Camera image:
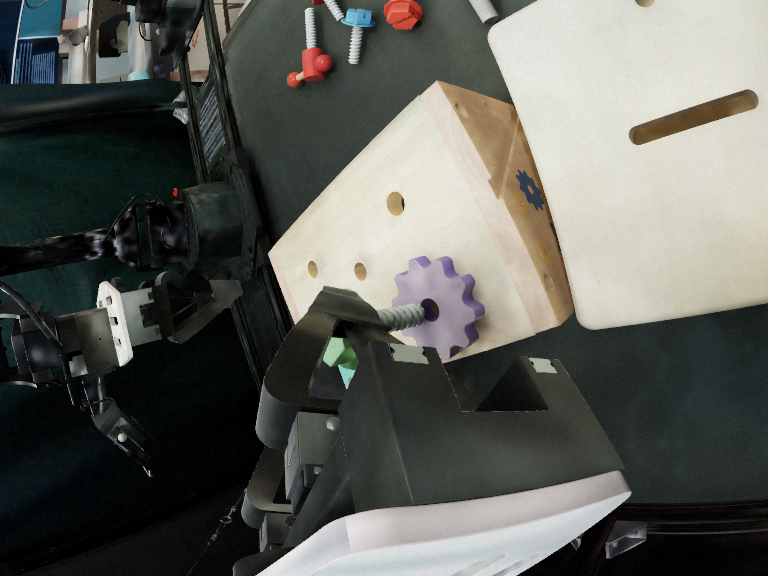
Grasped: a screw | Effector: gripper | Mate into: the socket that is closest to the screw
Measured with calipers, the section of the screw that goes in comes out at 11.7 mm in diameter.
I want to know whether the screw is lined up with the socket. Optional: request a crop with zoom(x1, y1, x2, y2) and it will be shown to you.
zoom(360, 260, 460, 360)
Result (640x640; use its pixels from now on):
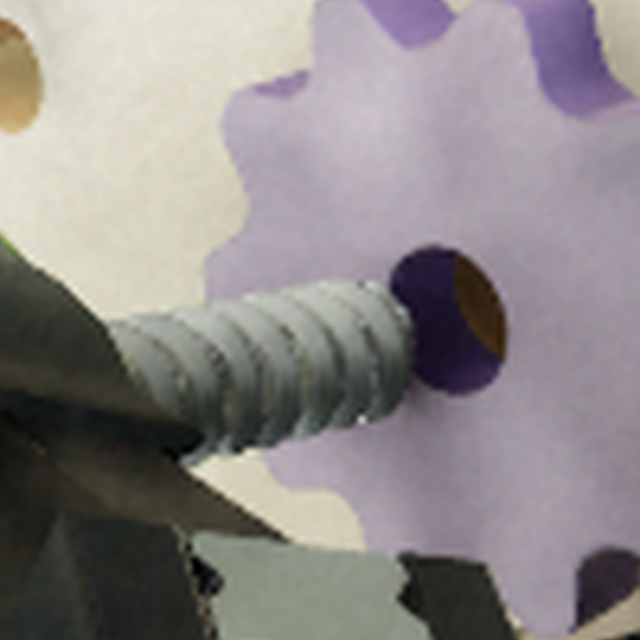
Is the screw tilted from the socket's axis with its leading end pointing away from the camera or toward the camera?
away
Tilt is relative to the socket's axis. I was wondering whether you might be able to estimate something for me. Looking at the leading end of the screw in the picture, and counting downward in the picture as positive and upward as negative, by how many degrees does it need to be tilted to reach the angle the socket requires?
-7°
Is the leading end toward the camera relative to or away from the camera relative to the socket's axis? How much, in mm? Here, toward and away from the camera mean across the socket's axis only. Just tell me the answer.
away, 7.4 mm
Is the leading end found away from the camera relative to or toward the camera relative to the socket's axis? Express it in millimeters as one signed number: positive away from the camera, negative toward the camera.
7.4
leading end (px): [370, 348]
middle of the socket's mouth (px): [445, 321]
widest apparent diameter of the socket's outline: 155 px
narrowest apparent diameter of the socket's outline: 114 px
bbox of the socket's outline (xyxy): [386, 246, 506, 395]
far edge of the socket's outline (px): [393, 343]
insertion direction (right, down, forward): [0.70, -0.23, 0.67]
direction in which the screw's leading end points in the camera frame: [0.72, -0.09, 0.69]
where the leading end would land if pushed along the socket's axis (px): [380, 344]
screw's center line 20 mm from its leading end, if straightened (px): [195, 423]
